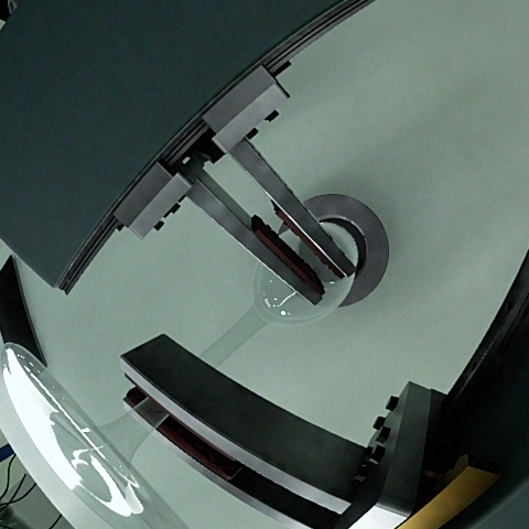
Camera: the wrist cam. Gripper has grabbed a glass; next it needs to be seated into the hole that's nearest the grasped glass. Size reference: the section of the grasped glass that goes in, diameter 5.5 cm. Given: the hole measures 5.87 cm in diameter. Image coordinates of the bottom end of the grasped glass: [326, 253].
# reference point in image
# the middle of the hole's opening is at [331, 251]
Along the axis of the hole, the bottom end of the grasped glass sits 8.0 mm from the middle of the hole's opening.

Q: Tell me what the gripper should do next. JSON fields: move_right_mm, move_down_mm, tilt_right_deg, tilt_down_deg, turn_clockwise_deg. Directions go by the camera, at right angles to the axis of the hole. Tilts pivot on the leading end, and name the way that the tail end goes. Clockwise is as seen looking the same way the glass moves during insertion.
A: {"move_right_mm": 3.0, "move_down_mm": -1.7, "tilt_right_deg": 10, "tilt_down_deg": -12, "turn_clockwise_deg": 0}
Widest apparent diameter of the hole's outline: 73 px
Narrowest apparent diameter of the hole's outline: 73 px
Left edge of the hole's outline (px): [295, 251]
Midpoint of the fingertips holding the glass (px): [143, 372]
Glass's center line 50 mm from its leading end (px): [306, 272]
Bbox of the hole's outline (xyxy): [295, 214, 368, 287]
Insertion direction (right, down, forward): [0.09, 0.02, 1.00]
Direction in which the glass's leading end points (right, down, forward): [0.27, -0.18, 0.95]
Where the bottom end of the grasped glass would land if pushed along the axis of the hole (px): [327, 253]
